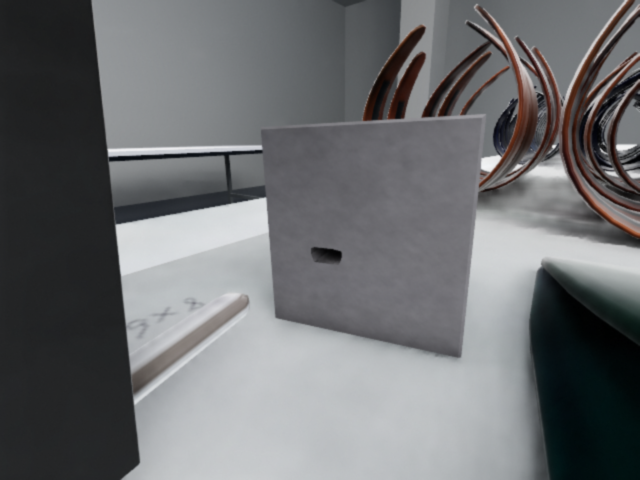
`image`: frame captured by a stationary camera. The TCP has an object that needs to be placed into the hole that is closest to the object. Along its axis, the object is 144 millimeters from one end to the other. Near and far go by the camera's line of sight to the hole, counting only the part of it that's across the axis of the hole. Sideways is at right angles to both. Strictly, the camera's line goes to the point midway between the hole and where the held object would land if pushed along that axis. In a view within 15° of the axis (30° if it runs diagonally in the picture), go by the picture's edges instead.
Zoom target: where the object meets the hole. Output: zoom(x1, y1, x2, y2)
zoom(110, 130, 400, 420)
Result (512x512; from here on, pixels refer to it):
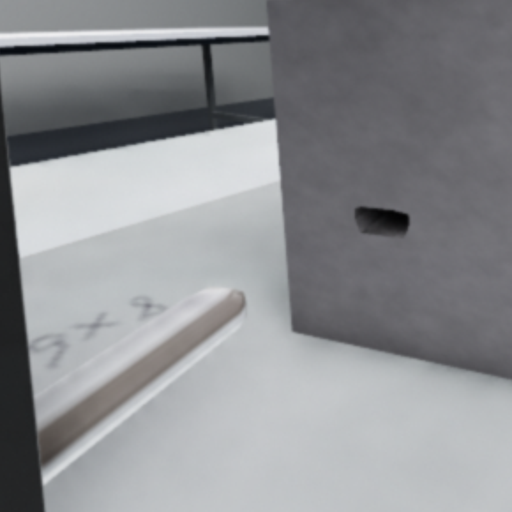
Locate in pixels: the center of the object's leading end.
(228, 301)
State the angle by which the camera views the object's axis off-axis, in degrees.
52°
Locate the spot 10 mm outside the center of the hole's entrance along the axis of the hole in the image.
(353, 244)
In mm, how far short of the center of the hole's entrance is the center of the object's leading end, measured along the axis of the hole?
34.7 mm
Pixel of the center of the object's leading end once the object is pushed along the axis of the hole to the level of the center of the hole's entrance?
(366, 206)
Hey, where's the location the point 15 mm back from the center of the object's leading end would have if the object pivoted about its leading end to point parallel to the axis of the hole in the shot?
(116, 377)
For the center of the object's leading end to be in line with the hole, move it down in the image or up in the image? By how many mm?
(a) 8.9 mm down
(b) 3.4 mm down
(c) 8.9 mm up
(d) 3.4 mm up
b
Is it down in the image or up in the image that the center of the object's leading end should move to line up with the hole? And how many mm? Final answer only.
down, 3.4 mm
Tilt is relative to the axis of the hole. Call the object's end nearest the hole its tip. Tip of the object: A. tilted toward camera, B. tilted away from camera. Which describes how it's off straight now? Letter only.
A
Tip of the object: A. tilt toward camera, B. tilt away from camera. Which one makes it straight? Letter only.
B
